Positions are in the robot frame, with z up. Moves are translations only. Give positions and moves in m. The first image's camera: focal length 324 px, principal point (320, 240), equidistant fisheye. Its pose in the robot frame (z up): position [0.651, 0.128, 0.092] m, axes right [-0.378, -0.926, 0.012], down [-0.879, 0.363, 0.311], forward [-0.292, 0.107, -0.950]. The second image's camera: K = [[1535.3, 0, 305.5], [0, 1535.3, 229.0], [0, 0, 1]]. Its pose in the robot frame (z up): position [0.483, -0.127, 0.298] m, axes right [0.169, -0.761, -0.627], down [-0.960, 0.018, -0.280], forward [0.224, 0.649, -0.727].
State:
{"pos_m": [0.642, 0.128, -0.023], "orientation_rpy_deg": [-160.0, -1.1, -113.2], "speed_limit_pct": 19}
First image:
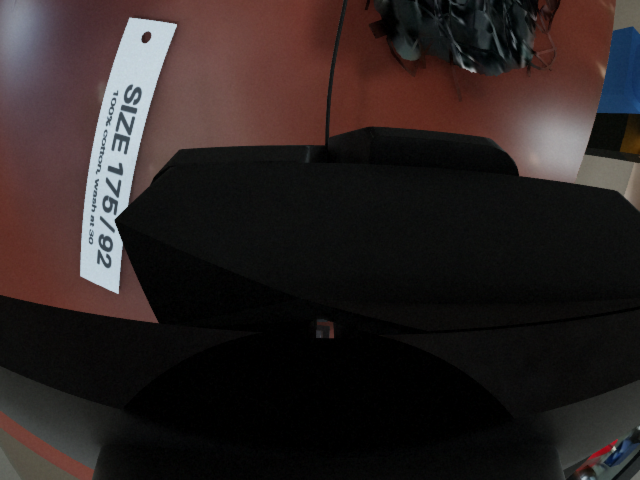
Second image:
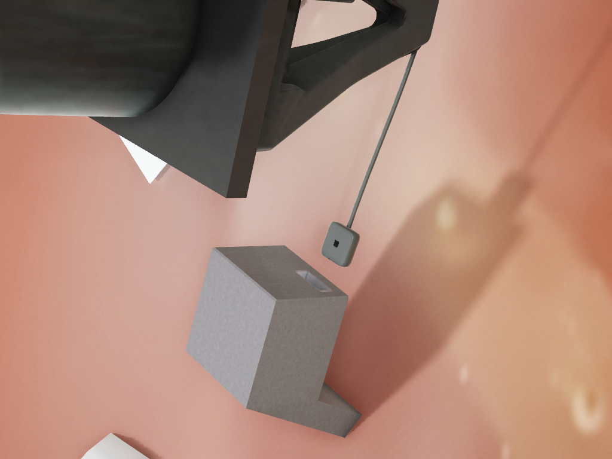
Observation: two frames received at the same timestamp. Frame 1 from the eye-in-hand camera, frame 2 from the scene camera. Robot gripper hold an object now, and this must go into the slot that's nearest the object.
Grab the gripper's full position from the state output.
[0.642, 0.128, -0.023]
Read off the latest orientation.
[-160.0, -1.1, -113.2]
